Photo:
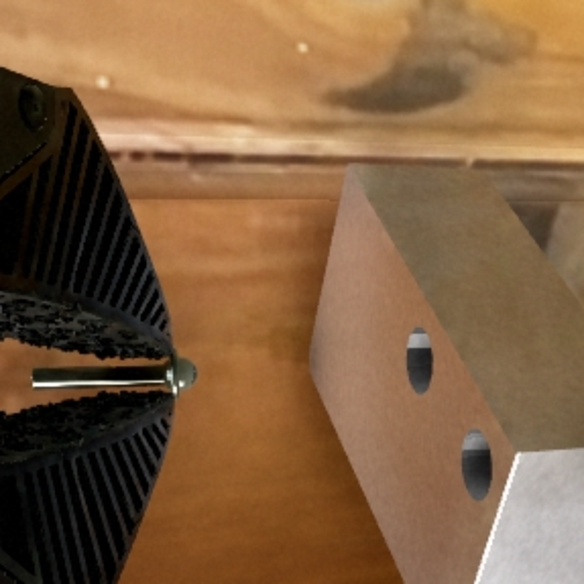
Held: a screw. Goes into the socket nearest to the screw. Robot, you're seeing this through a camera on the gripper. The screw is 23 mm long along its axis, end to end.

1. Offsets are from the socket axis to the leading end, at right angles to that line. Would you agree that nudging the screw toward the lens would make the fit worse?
No

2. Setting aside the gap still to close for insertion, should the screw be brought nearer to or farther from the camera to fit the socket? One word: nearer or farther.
nearer

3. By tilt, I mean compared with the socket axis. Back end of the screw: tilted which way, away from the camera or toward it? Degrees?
Away from the camera, 12°

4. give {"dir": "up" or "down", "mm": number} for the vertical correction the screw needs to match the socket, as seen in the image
{"dir": "up", "mm": 0.8}
